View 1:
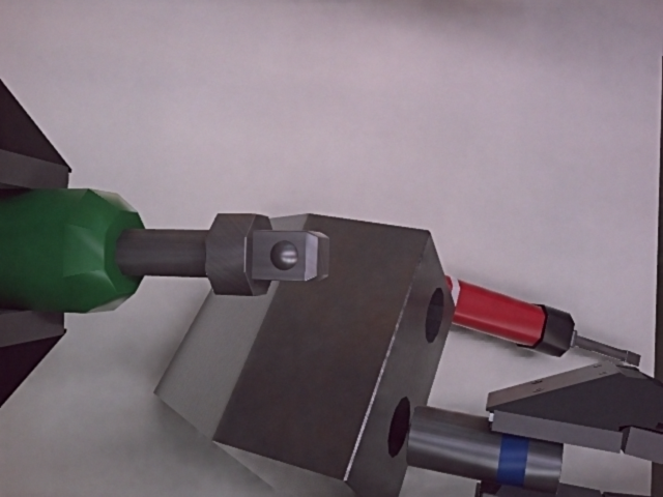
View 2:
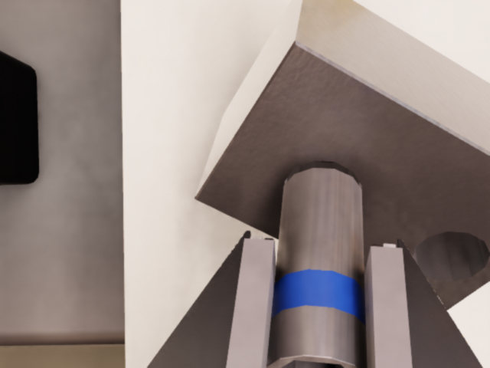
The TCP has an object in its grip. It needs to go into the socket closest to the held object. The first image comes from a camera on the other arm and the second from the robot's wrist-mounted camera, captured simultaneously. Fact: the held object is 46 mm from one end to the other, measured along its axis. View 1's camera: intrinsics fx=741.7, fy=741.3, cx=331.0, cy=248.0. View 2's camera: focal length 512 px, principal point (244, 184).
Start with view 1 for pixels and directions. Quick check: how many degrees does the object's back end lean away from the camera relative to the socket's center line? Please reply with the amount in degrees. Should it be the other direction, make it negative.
9
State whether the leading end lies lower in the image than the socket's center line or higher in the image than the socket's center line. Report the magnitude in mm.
Lower, 1.3 mm
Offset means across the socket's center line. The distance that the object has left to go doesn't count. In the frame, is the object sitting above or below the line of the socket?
Below
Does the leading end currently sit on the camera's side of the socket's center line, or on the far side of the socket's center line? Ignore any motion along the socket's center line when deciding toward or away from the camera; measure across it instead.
Camera's side
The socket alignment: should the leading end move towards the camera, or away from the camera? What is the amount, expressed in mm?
Away, 4.5 mm
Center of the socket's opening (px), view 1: (399, 426)
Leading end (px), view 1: (412, 434)
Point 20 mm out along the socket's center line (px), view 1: (457, 442)
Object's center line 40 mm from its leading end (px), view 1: (539, 459)
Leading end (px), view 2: (321, 193)
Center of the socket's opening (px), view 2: (322, 191)
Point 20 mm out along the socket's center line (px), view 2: (318, 246)
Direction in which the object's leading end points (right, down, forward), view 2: [0.12, -0.76, 0.64]
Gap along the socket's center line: 6.1 mm
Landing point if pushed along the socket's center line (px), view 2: (322, 177)
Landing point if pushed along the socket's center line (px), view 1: (394, 429)
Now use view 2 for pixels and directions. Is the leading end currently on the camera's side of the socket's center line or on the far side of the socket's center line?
Camera's side
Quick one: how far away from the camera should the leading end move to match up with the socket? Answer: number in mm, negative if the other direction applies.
4.7
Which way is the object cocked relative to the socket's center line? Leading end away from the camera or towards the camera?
Towards
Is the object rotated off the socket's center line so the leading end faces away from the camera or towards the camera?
Towards
